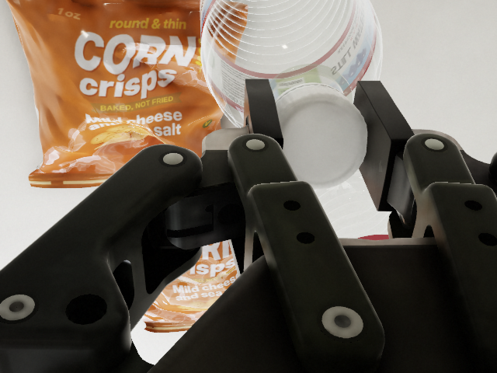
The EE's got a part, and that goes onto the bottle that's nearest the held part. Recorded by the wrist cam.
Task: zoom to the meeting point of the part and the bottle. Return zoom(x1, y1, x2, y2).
zoom(180, 0, 380, 200)
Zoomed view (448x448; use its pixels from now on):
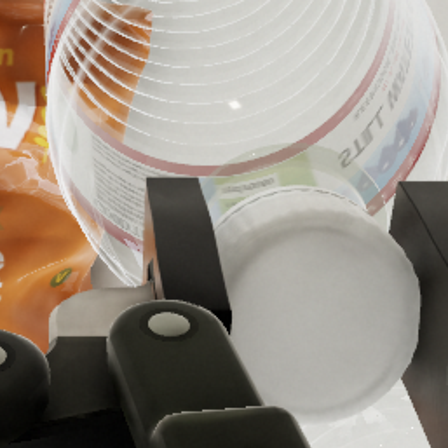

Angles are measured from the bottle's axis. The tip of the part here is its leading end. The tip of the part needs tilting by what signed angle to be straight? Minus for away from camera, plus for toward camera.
+19°

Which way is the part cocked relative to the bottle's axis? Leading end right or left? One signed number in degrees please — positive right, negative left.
-5

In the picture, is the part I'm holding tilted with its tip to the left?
Yes

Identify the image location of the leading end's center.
(293, 292)

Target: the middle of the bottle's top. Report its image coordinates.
(283, 244)

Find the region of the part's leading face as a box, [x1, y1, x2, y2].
[187, 186, 398, 393]

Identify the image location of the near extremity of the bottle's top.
(258, 153)

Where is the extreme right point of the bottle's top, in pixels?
(388, 213)

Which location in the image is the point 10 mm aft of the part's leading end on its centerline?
(307, 313)

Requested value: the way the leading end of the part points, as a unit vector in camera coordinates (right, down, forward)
[-0.06, -0.35, 0.93]

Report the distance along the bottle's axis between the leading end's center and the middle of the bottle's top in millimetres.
12 mm

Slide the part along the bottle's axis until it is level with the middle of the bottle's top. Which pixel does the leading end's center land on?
(280, 244)
